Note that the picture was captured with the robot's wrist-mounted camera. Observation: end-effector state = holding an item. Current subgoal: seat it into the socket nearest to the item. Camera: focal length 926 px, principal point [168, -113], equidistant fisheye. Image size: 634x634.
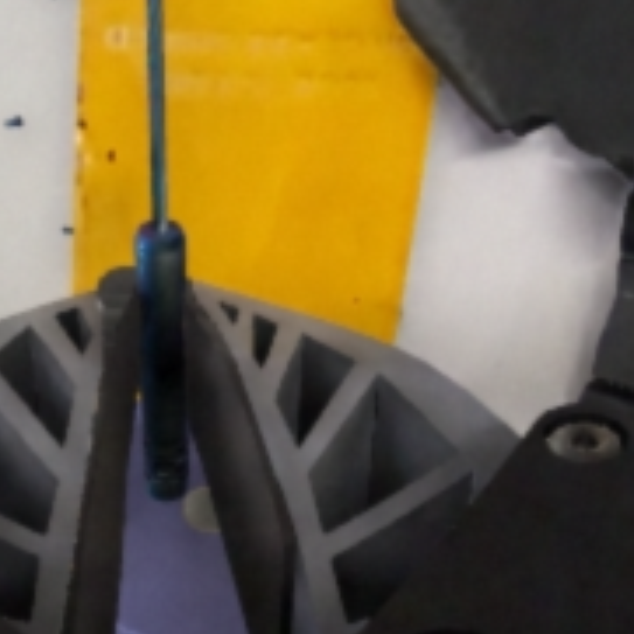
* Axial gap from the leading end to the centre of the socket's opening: 8.5 mm
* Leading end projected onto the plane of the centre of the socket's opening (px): [164, 517]
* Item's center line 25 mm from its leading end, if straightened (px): [177, 383]
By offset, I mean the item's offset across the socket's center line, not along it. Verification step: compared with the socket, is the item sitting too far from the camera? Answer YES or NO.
NO
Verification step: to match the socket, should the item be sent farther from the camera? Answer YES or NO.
YES
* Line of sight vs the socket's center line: 32 degrees
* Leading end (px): [167, 488]
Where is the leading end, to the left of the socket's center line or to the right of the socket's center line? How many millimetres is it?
6.6 mm left
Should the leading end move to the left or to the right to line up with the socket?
Right
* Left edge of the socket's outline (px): [185, 506]
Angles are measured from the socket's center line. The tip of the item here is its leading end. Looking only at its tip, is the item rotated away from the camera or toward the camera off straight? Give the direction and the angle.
Toward the camera, 10°
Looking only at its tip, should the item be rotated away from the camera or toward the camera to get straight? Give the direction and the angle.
Away from the camera, 10°
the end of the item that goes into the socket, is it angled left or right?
right
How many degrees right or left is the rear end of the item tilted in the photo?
5° left.
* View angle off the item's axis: 43 degrees
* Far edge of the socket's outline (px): [213, 489]
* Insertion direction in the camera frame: [-0.05, 0.94, 0.35]
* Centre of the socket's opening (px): [210, 509]
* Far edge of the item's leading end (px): [169, 474]
